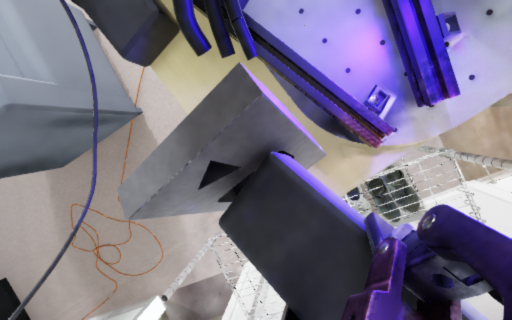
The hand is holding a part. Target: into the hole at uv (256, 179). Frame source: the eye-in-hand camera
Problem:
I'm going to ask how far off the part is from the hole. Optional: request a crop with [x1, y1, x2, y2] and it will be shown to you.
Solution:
[180, 50, 450, 320]
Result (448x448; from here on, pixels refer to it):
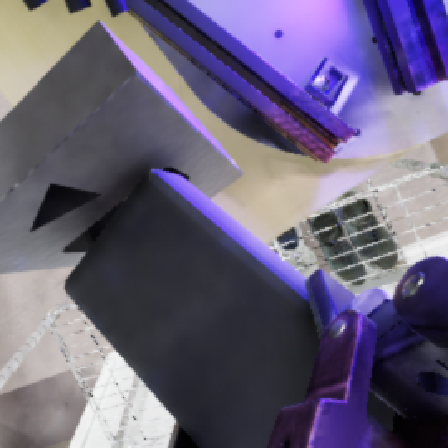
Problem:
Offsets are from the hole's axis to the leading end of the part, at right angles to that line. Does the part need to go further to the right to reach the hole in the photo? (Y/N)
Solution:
Y
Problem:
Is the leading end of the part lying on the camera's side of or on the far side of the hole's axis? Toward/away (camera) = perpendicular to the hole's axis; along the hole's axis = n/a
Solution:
Camera's side
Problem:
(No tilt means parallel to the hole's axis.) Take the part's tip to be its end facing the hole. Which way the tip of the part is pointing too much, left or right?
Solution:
It points too much to the left.
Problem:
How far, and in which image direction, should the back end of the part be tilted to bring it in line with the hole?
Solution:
15° to the left
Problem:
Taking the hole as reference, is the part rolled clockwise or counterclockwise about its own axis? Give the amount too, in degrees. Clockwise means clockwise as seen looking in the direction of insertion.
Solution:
Counterclockwise, 3 degrees
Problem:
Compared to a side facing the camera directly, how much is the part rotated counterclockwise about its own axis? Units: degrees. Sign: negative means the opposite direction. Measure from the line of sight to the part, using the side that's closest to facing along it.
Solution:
21
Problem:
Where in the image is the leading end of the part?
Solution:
(118, 225)
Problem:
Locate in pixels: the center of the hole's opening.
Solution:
(127, 214)
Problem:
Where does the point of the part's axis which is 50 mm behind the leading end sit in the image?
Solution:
(207, 312)
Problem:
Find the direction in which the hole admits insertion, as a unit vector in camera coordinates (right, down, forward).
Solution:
[-0.49, -0.78, 0.39]
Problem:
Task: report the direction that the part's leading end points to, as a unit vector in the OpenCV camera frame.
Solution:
[-0.69, -0.62, 0.37]
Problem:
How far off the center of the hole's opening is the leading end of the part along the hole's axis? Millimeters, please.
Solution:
8.4 mm
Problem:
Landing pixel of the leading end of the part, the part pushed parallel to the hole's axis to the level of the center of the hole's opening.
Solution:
(109, 209)
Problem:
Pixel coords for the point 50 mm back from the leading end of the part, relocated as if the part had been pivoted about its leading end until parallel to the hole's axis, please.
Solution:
(182, 334)
